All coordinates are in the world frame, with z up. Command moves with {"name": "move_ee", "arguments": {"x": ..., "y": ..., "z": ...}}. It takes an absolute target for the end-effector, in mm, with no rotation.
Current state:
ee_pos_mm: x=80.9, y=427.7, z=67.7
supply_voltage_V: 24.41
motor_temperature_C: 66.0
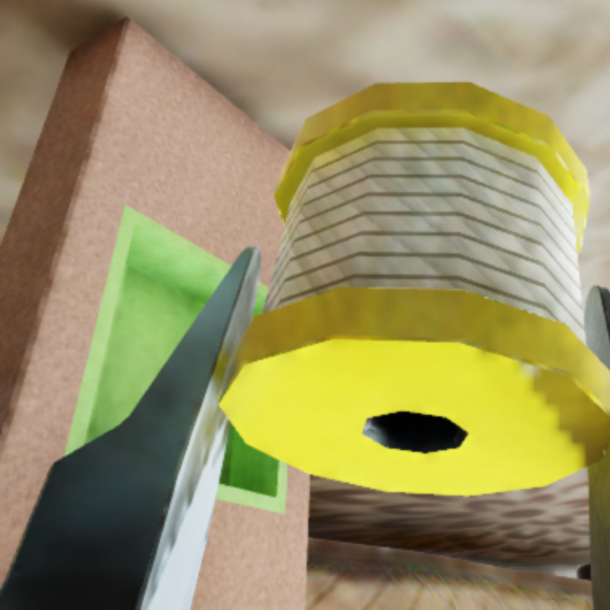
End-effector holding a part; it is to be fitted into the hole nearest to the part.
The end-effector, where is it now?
x=80.9, y=427.7, z=67.7
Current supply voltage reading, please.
24.41 V
